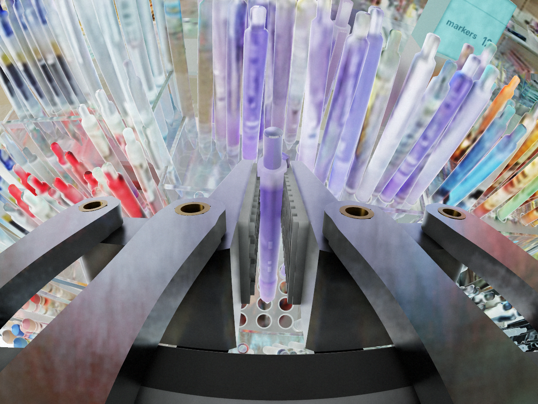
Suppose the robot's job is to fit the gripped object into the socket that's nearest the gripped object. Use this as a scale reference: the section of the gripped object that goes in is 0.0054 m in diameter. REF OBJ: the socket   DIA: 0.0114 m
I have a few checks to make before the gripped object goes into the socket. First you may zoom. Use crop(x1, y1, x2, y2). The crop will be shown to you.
crop(230, 260, 330, 360)
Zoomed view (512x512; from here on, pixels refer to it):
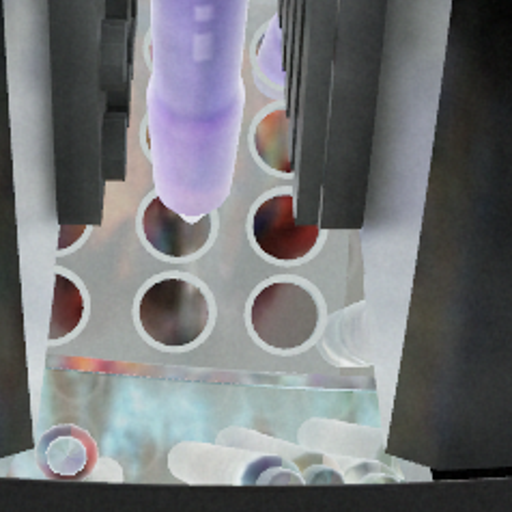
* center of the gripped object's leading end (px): (191, 219)
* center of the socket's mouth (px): (177, 222)
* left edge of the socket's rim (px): (142, 222)
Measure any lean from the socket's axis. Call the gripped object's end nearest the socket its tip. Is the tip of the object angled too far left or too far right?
Too far right
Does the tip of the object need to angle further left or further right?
Further left
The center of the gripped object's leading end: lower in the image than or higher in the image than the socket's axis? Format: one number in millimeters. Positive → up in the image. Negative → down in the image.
-3
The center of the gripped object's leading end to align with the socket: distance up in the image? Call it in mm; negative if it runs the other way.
3
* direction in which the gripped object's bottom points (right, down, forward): [-0.02, 0.65, 0.76]
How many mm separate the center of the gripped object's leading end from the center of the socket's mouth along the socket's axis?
Hard to tell from nearly end-on: roughly 16 to 41 mm. A look from the side would settle it.
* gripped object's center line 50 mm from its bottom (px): (196, 71)
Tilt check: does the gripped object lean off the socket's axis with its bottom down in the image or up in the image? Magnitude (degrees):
down, 13°
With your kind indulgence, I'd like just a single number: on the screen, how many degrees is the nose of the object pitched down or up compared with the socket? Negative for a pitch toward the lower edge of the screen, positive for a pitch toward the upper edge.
-13°
